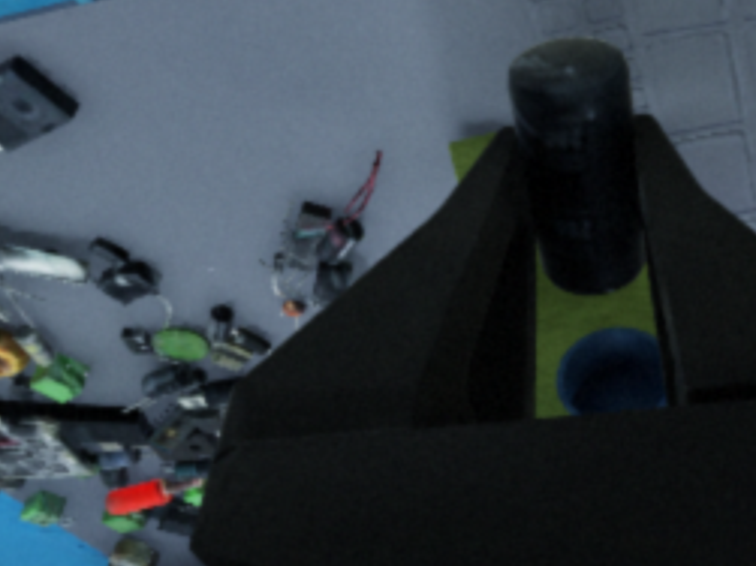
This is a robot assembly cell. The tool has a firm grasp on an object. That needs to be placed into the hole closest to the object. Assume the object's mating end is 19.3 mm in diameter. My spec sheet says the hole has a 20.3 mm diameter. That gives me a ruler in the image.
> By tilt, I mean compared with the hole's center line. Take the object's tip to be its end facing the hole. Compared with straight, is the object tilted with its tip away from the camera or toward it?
It's tilted with its tip toward the camera.

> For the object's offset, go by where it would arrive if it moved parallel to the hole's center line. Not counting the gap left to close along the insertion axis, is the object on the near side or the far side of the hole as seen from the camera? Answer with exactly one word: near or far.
far

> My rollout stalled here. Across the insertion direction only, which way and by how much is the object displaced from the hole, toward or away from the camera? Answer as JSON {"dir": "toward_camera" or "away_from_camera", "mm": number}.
{"dir": "away_from_camera", "mm": 11}
